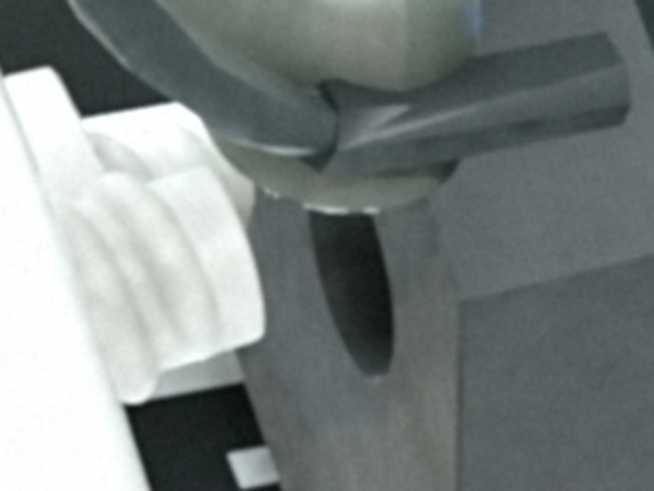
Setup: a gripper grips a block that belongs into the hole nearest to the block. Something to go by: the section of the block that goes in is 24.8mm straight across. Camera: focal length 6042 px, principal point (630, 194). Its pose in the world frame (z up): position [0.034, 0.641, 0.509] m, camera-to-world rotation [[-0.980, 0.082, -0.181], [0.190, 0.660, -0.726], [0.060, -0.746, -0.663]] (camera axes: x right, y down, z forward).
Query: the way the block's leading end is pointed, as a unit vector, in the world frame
[-0.97, -0.21, 0.11]
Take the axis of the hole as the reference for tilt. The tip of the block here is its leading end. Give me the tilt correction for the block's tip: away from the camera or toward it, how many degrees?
Away from the camera, 4.3°
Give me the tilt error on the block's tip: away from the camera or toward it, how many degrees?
Toward the camera, 4.3°
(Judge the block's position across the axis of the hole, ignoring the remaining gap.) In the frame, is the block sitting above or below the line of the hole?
Above
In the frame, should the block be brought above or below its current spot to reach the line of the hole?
Below
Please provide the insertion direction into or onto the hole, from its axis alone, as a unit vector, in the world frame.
[-0.98, -0.22, 0.00]
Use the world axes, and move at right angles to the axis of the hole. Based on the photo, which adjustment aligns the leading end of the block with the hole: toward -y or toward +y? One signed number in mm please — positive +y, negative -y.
+2.9
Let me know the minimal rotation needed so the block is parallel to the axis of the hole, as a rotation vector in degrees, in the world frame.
[1, -6, 0]
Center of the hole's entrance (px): (350, 265)
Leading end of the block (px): (232, 251)
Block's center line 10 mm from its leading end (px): (147, 279)
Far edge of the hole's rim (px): (318, 273)
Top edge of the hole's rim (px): (323, 150)
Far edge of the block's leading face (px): (215, 255)
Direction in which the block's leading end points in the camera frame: [0.92, -0.30, 0.26]
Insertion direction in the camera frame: [0.92, -0.22, 0.33]
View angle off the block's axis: 78.5°
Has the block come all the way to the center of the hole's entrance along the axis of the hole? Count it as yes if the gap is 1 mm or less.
No
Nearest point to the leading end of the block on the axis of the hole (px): (241, 292)
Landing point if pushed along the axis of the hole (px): (341, 225)
